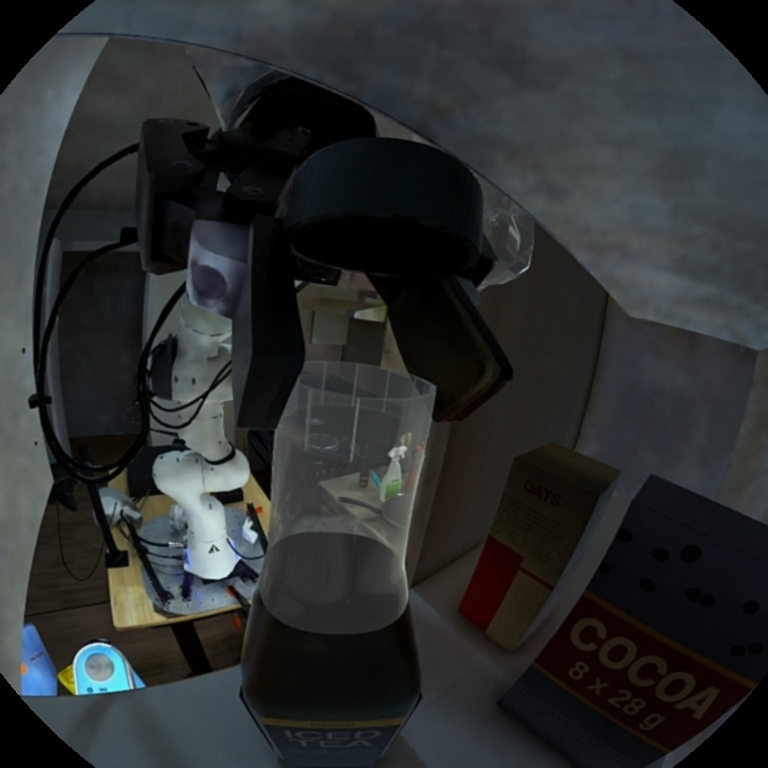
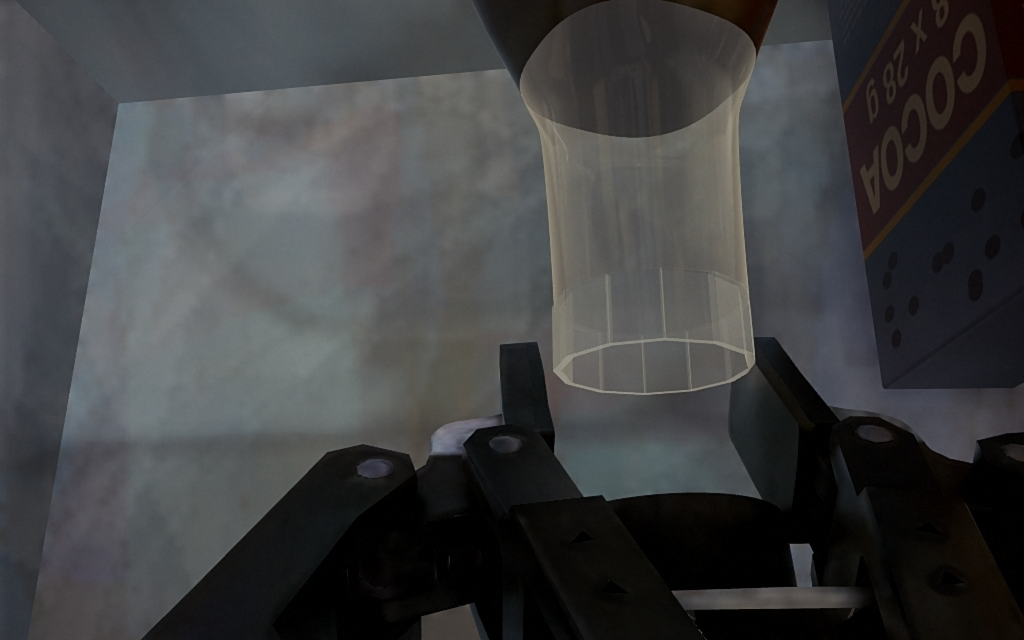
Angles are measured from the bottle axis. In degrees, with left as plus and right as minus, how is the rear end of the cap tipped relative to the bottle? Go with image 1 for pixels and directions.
+2°
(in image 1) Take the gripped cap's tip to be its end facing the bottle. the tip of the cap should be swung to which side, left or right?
left
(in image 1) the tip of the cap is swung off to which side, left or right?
right
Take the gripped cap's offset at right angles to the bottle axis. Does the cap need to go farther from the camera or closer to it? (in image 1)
Farther from the camera, by 2 mm.
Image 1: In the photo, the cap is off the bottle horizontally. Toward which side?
The right side
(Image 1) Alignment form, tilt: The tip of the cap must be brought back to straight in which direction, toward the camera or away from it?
The tip must be brought back 8° away from the camera.
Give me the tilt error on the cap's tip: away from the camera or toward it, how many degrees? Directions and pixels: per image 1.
Toward the camera, 8°
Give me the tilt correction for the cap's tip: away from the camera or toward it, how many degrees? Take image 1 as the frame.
Away from the camera, 8°
